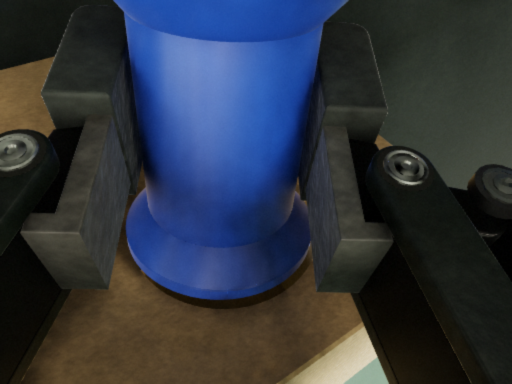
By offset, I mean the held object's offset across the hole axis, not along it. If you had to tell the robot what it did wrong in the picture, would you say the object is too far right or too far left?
I'd say it's too far left.
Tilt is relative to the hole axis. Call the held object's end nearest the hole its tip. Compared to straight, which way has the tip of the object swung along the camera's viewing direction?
Toward the camera
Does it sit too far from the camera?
No.
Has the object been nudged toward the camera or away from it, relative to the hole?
Toward it
